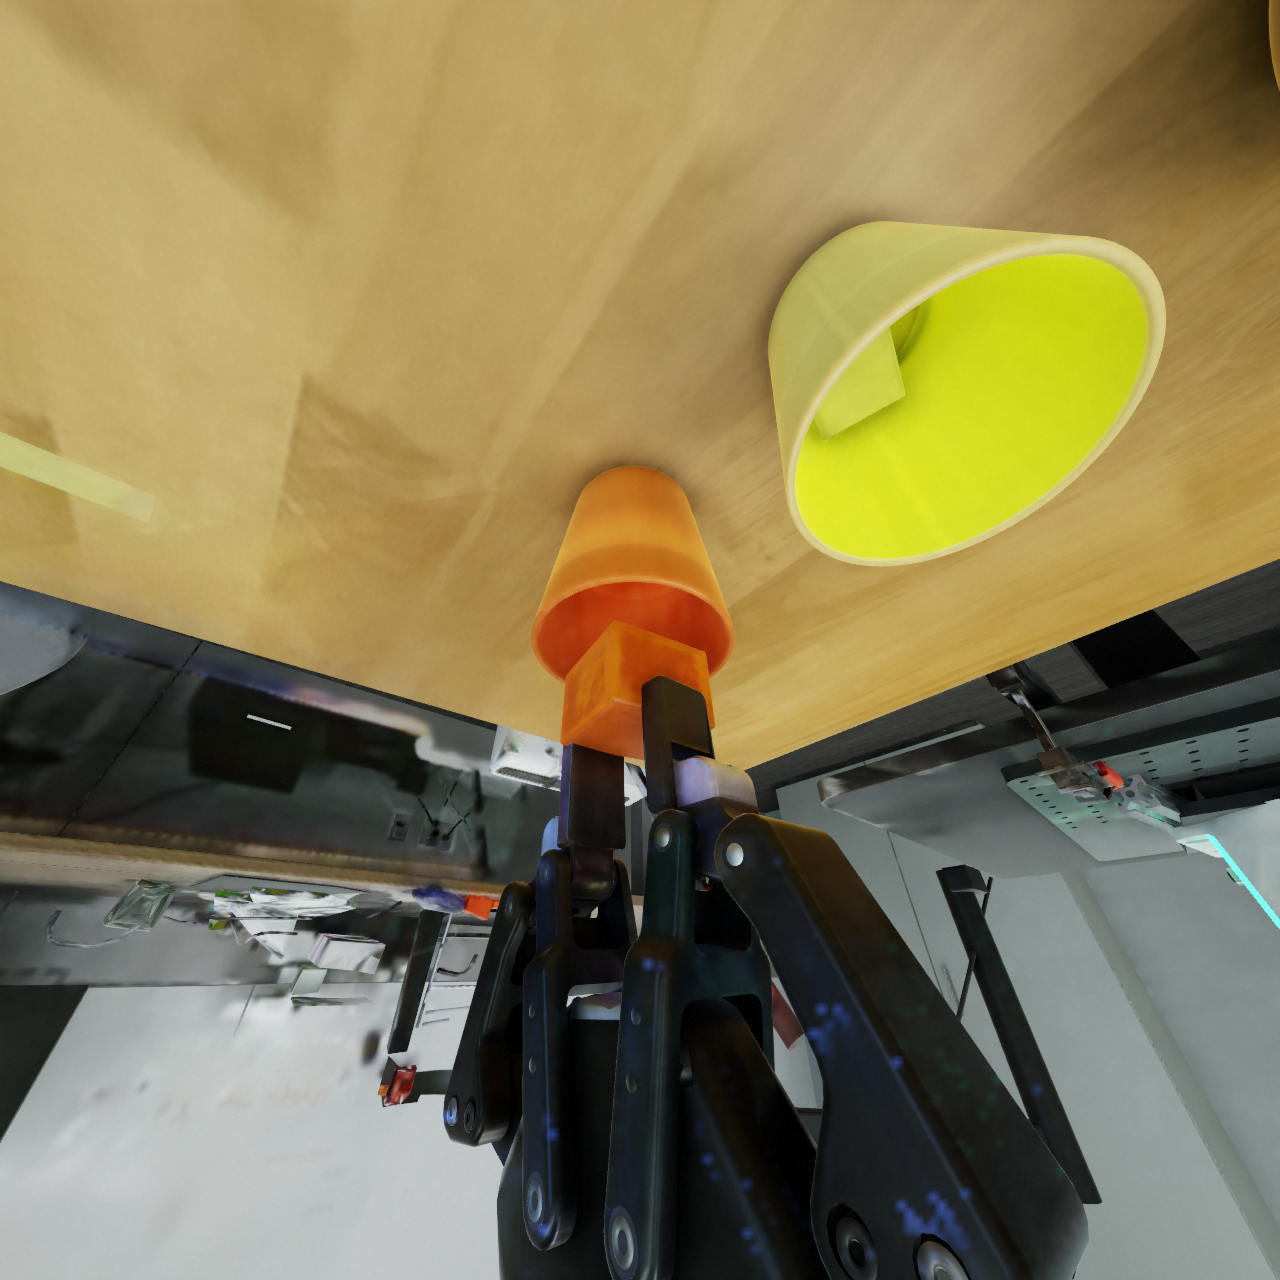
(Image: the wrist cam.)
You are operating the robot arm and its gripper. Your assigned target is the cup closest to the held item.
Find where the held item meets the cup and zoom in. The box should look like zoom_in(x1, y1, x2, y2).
zoom_in(400, 450, 840, 890)
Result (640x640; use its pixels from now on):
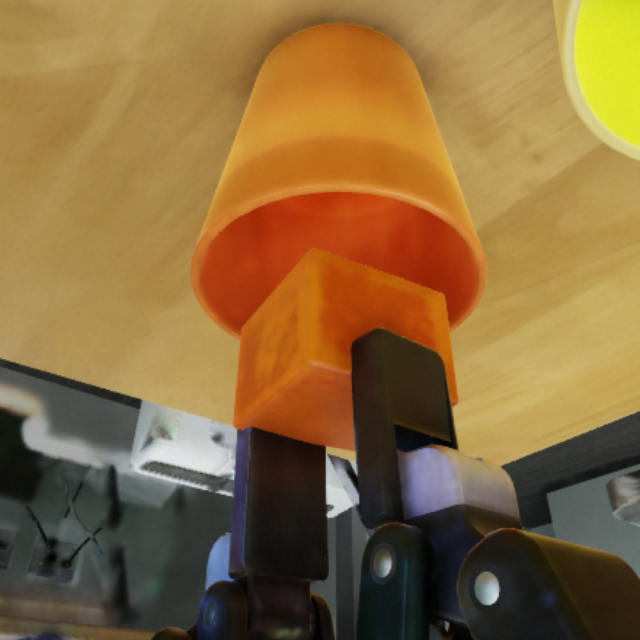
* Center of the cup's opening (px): [338, 289]
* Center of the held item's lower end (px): [339, 310]
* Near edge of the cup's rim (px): [337, 191]
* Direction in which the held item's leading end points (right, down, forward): [-0.04, -0.80, 0.60]
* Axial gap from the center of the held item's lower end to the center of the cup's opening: 12.4 mm
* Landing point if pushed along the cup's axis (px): [339, 270]
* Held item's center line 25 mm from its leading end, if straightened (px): [340, 405]

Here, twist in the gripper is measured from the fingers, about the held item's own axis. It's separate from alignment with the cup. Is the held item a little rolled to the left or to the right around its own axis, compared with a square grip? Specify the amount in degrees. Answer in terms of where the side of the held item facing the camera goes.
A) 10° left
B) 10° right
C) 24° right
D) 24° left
A

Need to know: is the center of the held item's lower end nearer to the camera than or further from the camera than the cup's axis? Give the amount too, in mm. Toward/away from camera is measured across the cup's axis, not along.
Nearer, 8.4 mm

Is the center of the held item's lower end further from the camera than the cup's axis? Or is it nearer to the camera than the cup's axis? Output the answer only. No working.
Nearer

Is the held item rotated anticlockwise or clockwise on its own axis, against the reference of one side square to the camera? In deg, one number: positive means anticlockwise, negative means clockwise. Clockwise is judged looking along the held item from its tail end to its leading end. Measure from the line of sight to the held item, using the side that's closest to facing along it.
-33

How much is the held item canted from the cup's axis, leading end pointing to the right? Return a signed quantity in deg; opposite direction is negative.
-1

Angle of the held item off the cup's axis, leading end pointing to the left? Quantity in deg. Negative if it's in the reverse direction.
1
